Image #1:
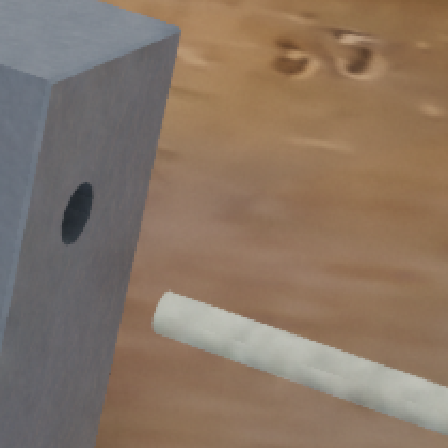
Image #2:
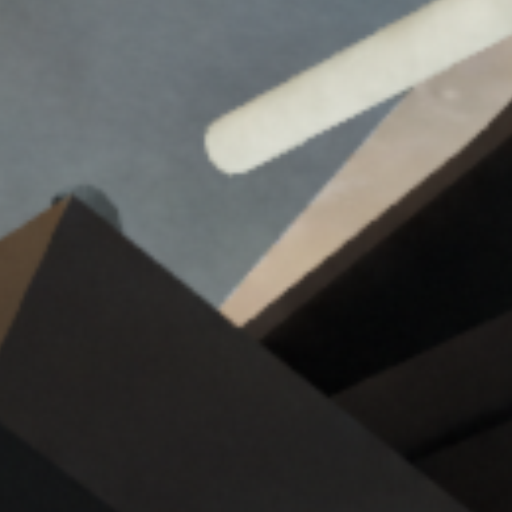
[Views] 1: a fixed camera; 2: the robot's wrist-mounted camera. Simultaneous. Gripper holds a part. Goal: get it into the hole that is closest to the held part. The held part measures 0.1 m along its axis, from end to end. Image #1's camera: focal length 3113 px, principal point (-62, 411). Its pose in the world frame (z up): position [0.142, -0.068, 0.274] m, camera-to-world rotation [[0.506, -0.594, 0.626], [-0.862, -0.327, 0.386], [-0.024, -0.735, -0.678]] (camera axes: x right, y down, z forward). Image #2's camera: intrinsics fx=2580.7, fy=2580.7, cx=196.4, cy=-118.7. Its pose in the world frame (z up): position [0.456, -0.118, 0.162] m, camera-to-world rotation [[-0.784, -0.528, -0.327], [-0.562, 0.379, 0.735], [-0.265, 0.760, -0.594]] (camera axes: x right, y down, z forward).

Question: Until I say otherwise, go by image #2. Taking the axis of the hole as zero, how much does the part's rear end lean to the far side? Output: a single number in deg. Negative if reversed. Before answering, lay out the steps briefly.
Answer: If it were straight, the part would be seen about 40° from end-on
It's seen about 40° from end-on
Its rear end leans 40 - 40 = 0°
Final answer: 0
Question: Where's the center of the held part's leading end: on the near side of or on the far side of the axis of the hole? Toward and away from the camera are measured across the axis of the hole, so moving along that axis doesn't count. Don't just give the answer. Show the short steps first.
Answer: Image #2: leading end at (229, 146), hole at (86, 225)
Image #1: leading end at (162, 312), hole at (77, 213)
Let g be the gap along the axis, d the offset away from image #2's camera, and s the offset downward in image #2
s ≈ -0.2 mm
In image #2 it looks 13.4 mm out along the axis: 0.6 g + 0.8 d = 13.4
In image #1 it looks 12.3 mm out along the axis: 0.93 g + 0.04 d - 0.37 s = 12.3
Solving: g = 12.8 mm, d = 7.1 mm
Final answer: Far side
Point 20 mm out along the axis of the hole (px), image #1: (240, 270)
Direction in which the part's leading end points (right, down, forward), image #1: [-0.86, -0.32, 0.39]
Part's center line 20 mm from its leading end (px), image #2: (377, 67)
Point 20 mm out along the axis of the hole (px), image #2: (221, 153)
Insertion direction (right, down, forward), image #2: [-0.56, 0.38, 0.74]
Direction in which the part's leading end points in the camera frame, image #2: [-0.56, 0.38, 0.74]
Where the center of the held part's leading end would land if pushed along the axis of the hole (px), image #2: (143, 191)
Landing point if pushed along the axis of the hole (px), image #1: (59, 275)
